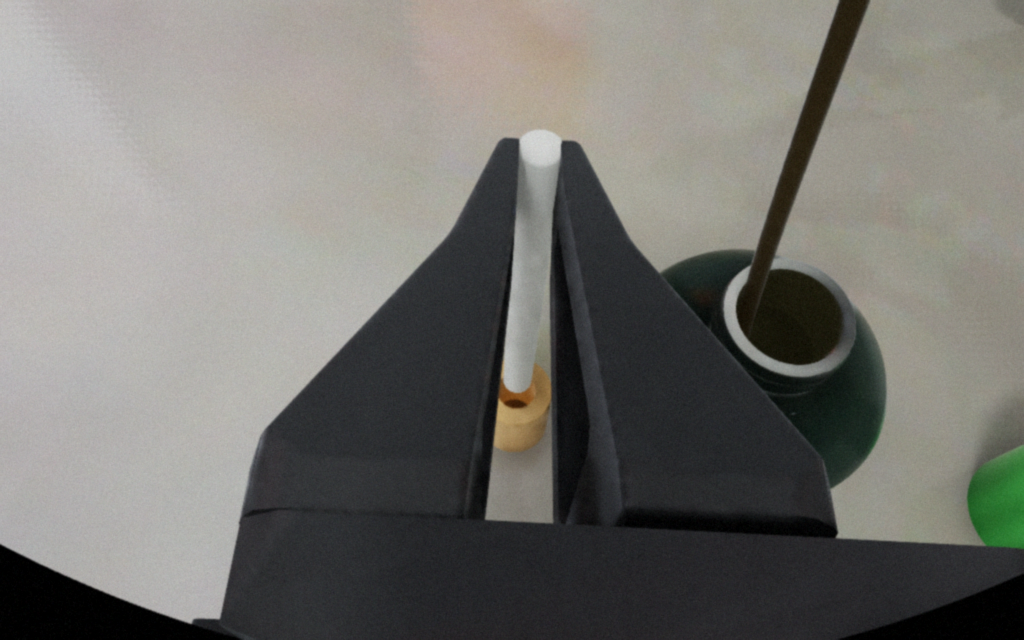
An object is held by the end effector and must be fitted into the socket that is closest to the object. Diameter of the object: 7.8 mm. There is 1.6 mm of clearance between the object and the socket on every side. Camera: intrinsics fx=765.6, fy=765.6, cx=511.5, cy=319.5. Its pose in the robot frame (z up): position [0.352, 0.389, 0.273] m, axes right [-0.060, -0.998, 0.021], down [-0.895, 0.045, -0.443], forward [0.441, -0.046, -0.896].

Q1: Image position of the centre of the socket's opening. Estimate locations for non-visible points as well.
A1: (516, 390)

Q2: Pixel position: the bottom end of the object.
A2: (517, 380)

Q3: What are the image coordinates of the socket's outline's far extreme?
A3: (517, 372)

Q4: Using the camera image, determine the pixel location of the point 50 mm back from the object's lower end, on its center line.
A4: (525, 299)

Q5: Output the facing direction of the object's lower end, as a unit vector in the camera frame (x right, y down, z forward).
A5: [-0.03, 0.44, 0.90]

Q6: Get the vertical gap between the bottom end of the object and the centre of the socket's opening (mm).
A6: 2.7 mm

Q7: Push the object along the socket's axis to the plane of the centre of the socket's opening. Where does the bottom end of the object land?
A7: (516, 384)

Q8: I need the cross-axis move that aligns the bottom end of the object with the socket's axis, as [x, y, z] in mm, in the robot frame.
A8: [-1.8, 0.3, 0.0]

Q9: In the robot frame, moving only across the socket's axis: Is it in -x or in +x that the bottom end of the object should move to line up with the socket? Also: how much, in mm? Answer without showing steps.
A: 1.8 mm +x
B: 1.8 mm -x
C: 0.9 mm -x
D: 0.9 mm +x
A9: B

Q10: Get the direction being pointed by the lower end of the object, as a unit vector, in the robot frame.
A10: [0.00, 0.01, -1.00]

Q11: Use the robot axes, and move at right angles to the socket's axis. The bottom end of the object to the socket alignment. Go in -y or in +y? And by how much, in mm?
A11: +y, 0.3 mm

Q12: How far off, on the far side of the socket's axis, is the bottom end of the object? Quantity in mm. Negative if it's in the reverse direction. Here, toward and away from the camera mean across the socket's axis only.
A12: 1.8

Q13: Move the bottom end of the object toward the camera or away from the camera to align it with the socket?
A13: toward

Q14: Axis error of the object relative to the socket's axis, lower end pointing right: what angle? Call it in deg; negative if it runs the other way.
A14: -1

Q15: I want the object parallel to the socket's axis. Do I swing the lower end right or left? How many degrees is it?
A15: right, 1°
